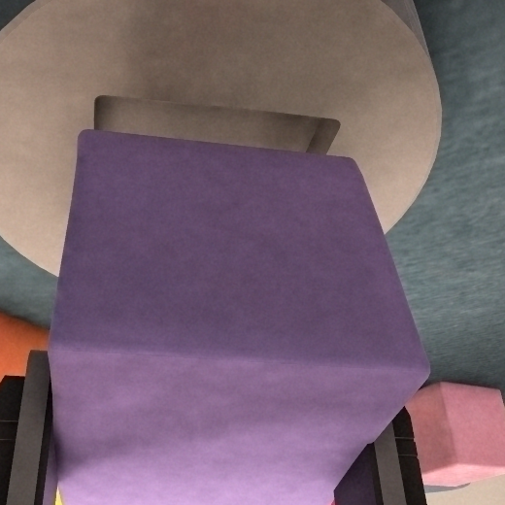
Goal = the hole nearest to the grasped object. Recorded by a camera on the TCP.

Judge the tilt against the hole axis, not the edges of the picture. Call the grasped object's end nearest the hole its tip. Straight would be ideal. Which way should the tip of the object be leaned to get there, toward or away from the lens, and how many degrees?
Toward the lens, 14°
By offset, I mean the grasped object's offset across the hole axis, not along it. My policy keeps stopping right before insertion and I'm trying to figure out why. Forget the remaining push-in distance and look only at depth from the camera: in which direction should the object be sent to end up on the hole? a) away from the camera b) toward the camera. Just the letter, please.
a
